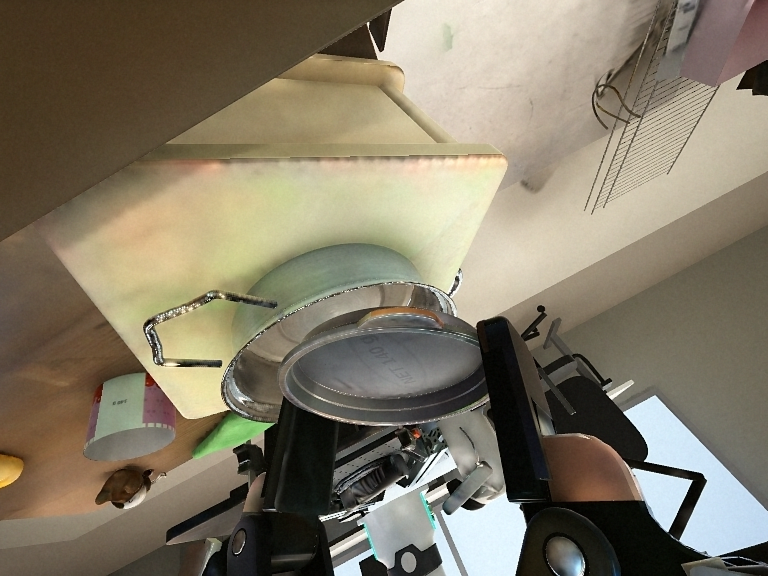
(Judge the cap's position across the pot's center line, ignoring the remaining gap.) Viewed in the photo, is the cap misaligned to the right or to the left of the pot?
Right
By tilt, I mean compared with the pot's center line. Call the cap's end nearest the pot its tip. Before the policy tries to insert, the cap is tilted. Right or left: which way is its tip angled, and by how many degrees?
Right, 20 degrees
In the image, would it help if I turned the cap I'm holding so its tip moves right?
No
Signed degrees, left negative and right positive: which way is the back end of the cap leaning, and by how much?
-20°
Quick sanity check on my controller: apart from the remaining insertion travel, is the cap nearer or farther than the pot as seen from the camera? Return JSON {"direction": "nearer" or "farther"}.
{"direction": "nearer"}
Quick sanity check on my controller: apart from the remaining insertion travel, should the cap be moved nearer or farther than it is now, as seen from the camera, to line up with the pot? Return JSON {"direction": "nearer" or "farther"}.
{"direction": "farther"}
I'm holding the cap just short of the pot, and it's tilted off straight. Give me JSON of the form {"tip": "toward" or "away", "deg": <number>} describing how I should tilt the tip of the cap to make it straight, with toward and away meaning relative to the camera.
{"tip": "toward", "deg": 5}
